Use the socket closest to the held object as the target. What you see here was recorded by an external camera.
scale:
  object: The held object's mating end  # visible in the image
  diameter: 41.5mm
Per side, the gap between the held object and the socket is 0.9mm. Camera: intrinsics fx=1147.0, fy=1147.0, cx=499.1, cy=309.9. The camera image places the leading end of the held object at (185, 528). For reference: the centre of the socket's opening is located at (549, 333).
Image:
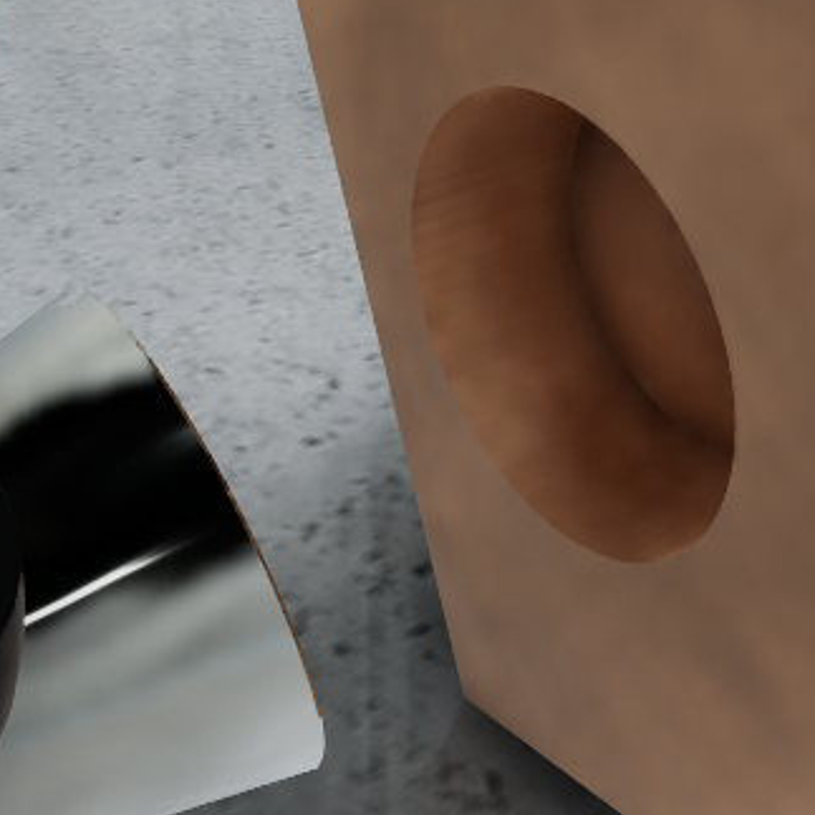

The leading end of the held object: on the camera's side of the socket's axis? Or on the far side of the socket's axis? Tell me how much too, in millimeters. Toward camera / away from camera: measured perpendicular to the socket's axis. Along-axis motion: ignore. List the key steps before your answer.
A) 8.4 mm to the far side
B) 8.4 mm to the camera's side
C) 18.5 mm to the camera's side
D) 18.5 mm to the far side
Leading end at (185, 528), socket at (549, 333)
Gap along the axis ≈ 32.9 mm
Pushed straight in, it lands at (516, 380)
Its miss has a component of 48.6 px away from the camera
Scale that way ≈ 5.76 px/mm
Offset = 48.6 / 5.76 = 8.4 mm
Final answer: A

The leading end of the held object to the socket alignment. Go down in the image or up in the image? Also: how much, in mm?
up, 2.7 mm

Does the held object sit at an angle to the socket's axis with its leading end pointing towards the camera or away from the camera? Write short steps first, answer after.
Leading end at (185, 528)
10 mm back along its center line: (62, 593)
If it were straight, that would be at (59, 584)
The difference has a component of 0.9 px away from the camera
At about 1.71 px/mm, that's 0.9 / 1.71 = 0.5 mm
Its rear end leans asin(0.5 / 10) = 3° that way, so its leading end points towards the camera
Final answer: towards

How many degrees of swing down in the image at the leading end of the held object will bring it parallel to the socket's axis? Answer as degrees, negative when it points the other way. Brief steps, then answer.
Leading end at (185, 528)
10 mm back along its center line: (62, 593)
If it were straight, that would be at (59, 584)
The difference has a component of 9.2 px down in the image
At about 13.49 px/mm, that's 9.2 / 13.49 = 0.7 mm
Its rear end leans asin(0.7 / 10) = 4° that way, so its leading end points up in the image
Final answer: 4
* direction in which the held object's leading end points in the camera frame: [0.79, -0.40, 0.47]
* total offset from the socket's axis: 8.8 mm
